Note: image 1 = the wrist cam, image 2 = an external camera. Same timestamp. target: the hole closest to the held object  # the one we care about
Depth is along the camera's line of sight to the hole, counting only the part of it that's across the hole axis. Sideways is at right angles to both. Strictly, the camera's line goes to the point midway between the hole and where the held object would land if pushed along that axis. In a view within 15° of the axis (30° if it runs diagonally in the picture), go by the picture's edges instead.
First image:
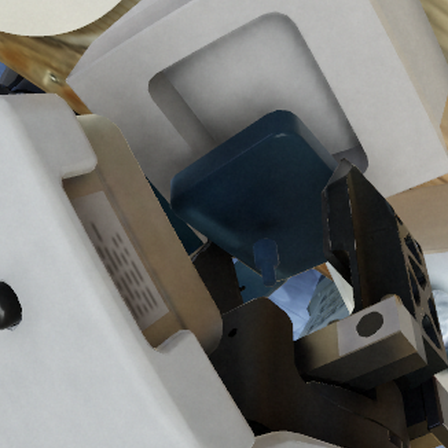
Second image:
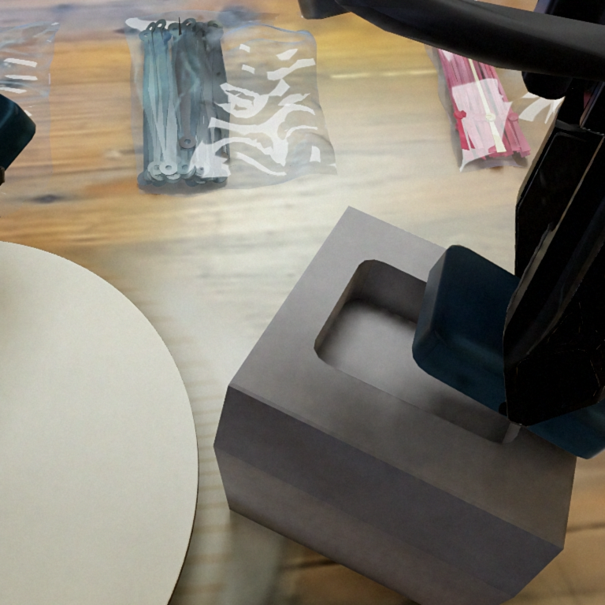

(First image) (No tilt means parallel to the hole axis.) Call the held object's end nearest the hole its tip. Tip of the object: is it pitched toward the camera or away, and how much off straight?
Toward, 7°

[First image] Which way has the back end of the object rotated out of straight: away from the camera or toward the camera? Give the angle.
Away from the camera, 7°

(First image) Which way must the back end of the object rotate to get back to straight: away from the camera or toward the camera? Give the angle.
Toward the camera, 7°

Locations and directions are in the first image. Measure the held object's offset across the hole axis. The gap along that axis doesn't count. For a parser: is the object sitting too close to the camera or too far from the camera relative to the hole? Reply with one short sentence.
It is too far from the camera.

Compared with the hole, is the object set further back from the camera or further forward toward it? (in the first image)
Further back

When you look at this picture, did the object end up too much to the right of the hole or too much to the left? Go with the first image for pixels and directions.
right

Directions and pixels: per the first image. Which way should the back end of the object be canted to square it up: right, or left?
It should be canted left.

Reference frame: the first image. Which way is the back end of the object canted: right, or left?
It's canted right.

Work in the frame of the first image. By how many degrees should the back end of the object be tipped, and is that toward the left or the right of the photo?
10°, toward the left.

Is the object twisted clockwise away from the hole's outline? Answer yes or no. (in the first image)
No
